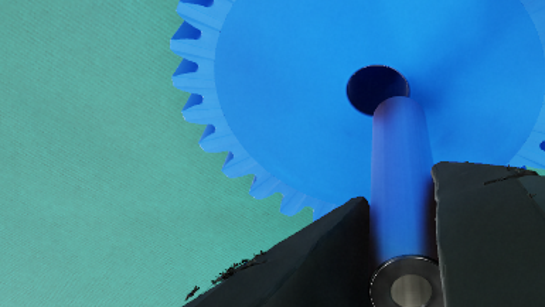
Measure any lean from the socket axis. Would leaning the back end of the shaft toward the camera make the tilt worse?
Yes

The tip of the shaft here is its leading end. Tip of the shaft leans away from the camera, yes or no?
Yes

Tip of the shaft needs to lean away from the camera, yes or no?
No

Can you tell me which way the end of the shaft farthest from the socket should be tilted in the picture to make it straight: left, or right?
Left

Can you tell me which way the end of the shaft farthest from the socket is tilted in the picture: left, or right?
Right

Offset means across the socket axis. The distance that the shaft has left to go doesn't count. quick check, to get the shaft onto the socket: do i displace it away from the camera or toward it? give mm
toward the camera, 3 mm

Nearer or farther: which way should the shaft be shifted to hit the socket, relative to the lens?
Nearer

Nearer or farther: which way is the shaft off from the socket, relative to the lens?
Farther

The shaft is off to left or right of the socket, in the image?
Right

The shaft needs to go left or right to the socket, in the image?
Left
